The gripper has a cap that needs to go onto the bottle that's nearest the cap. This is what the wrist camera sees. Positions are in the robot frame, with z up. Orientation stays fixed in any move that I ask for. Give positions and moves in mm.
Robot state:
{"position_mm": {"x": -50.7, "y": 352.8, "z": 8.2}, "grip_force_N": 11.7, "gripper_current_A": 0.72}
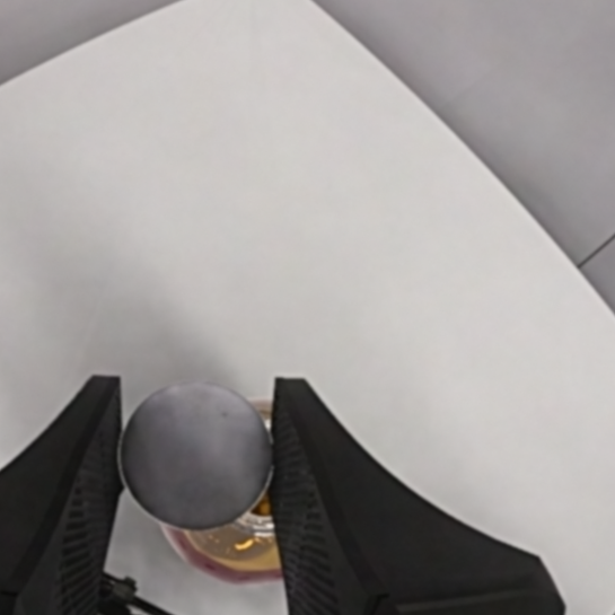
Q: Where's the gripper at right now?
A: {"x": -50.7, "y": 352.8, "z": 8.2}
